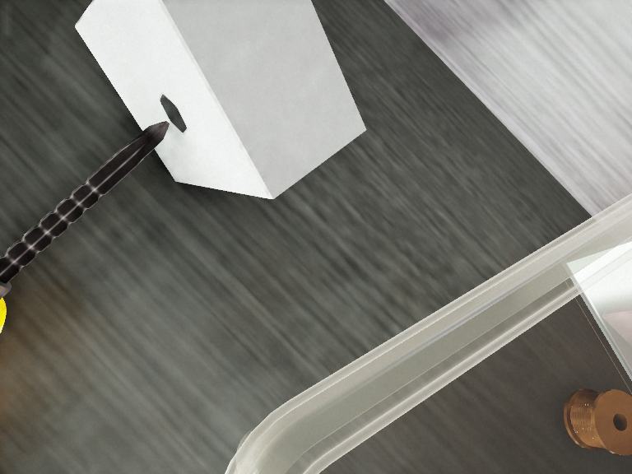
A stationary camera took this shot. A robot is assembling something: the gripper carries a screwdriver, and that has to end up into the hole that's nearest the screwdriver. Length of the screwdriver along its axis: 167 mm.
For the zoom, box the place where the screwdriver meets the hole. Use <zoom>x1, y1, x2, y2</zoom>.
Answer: <zoom>80, 40, 230, 190</zoom>
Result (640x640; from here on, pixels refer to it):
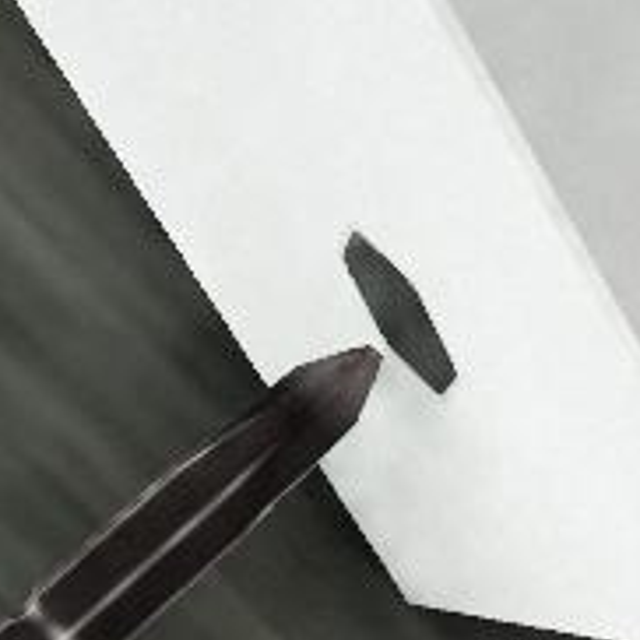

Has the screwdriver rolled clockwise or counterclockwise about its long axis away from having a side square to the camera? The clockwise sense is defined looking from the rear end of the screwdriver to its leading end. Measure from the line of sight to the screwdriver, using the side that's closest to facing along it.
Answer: clockwise

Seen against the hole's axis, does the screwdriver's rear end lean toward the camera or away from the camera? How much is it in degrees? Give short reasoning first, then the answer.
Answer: If it were straight, the screwdriver would be seen about 74° from end-on
It's seen about 82° from end-on
Its rear end leans 82 - 74 = 8° away from the camera, so its leading end points toward the camera
Answer: away, 8 degrees

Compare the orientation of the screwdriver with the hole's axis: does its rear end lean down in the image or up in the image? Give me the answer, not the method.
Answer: down

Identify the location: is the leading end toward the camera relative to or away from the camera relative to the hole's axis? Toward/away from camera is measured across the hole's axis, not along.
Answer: away
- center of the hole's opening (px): x=399, y=315
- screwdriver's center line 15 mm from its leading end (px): x=194, y=513
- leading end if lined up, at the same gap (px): x=371, y=331
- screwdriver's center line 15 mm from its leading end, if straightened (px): x=167, y=476
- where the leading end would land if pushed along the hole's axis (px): x=404, y=333
